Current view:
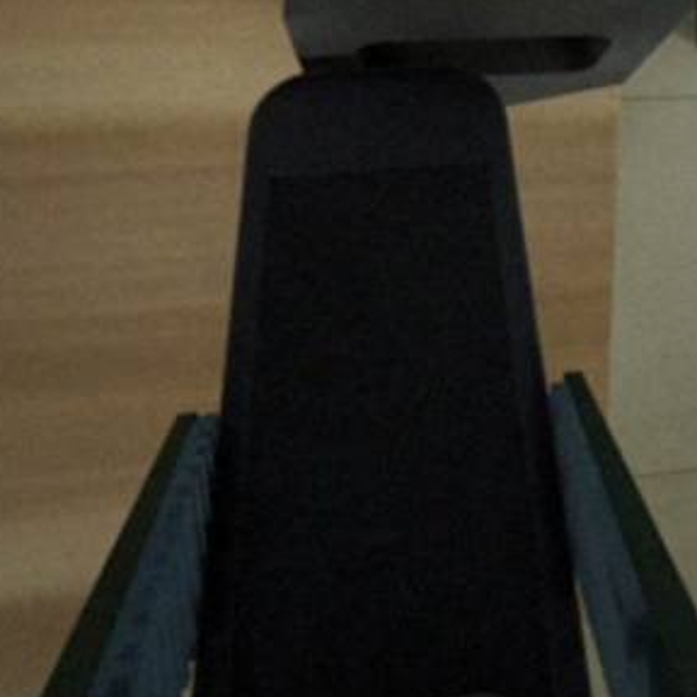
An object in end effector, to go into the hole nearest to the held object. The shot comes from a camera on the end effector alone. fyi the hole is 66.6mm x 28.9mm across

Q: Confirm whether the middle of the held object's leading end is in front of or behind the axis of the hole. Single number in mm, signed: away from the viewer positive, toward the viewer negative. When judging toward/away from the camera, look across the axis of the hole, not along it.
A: -0.4

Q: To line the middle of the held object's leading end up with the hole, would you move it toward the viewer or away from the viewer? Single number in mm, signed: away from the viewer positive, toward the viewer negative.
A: 0.4

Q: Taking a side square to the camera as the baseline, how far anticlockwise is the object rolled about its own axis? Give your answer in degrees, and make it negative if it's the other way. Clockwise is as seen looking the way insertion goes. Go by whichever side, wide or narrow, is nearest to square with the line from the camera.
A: 2

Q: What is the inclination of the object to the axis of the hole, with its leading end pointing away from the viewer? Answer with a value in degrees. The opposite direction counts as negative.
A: 13

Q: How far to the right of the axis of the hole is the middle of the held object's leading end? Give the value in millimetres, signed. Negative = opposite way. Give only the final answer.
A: -27.5

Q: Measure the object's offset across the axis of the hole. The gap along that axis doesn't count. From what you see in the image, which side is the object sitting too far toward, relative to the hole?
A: The left

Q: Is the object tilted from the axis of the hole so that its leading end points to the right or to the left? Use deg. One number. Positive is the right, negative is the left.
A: -1
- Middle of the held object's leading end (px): [380, 83]
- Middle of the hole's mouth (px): [483, 58]
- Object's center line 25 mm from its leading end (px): [382, 172]
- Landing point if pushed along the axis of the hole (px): [379, 64]
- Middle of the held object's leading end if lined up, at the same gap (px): [485, 77]
